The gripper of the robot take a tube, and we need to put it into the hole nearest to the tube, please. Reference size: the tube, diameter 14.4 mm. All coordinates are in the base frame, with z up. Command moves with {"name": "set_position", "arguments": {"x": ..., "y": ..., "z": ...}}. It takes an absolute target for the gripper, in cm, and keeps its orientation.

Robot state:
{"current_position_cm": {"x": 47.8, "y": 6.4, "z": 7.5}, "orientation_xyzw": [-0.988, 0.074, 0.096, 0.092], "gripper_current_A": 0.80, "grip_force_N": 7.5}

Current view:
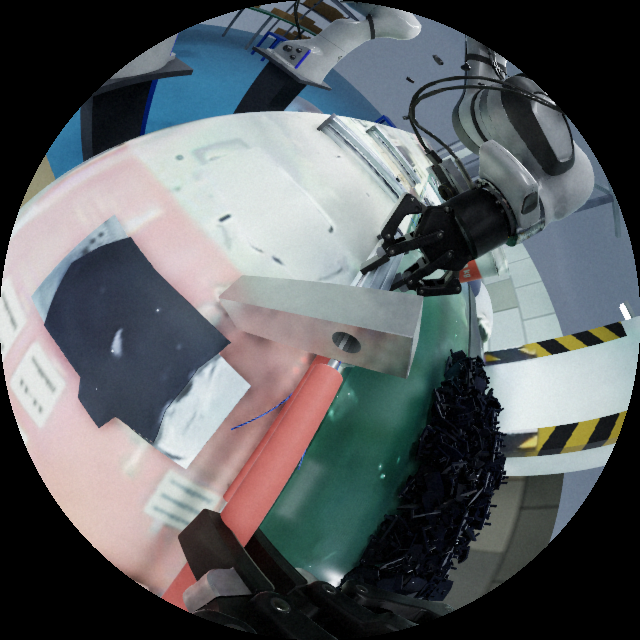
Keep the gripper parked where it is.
{"name": "set_position", "arguments": {"x": 47.8, "y": 6.4, "z": 7.5}}
